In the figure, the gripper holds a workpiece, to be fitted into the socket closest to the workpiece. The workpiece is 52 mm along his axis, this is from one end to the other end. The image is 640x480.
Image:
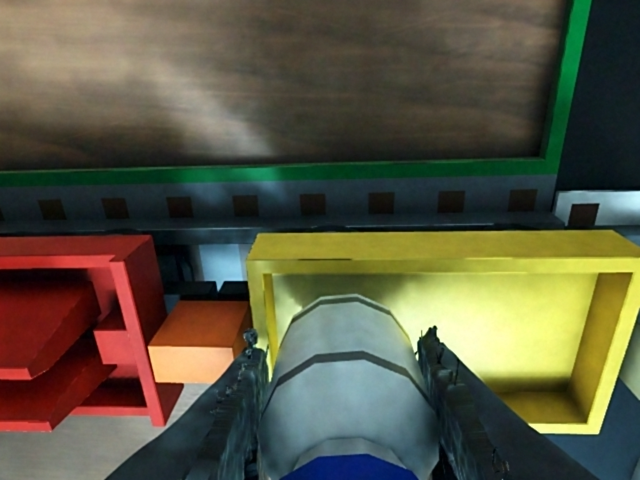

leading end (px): x=345, y=353
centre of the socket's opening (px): x=435, y=353
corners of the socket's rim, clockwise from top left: x=261, y=273, x=635, y=271, x=588, y=424, x=276, y=419
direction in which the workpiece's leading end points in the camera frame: [0.04, -0.27, 0.96]
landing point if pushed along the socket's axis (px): x=344, y=341
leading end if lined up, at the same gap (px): x=439, y=366
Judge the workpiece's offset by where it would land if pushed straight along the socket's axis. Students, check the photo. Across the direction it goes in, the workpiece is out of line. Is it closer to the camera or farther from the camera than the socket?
Closer
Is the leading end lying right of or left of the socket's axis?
left
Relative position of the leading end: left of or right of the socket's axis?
left
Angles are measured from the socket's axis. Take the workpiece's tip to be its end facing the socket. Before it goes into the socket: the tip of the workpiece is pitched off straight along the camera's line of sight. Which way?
Away from the lens
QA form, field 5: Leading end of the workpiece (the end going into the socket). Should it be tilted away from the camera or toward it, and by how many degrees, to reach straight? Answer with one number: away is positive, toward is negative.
-7°
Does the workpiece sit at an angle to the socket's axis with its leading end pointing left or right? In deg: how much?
left, 2°
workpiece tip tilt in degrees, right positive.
-2
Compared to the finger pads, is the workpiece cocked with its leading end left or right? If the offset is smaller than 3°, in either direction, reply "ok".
ok
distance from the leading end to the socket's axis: 24.2 mm
